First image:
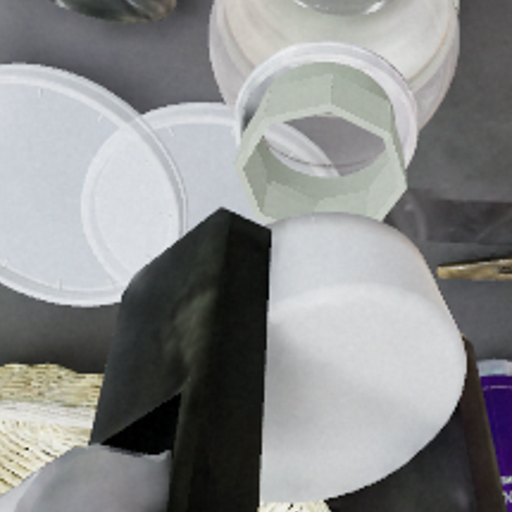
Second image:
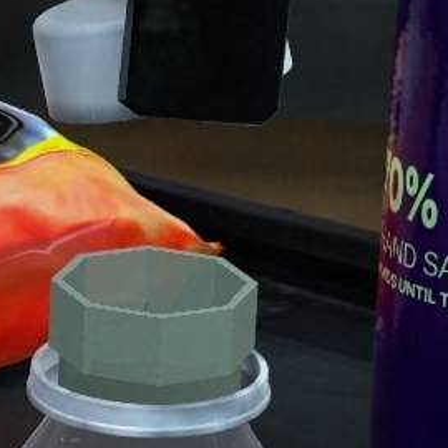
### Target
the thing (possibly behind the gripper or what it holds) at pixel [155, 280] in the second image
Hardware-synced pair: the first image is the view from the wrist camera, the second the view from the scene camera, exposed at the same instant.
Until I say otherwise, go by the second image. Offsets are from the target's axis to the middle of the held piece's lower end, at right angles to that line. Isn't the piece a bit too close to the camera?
No
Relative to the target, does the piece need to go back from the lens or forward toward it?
Forward toward the lens, 1.3 mm.
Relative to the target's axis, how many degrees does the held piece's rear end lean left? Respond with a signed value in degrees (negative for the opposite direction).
15
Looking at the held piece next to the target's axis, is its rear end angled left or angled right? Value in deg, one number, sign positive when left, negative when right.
15
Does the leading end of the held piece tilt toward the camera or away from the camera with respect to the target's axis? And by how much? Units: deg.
toward, 7 degrees
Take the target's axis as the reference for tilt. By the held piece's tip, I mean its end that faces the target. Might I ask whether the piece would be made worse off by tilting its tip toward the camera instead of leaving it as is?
Yes
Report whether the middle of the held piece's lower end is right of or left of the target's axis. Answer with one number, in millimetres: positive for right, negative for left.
1.1
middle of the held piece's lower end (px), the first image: (307, 317)
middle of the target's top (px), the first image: (320, 178)
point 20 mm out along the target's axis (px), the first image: (312, 265)
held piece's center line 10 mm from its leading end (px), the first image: (325, 380)
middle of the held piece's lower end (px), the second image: (171, 91)
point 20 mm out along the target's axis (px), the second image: (161, 146)
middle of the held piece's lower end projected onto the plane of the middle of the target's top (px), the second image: (162, 277)
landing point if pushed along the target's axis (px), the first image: (319, 186)
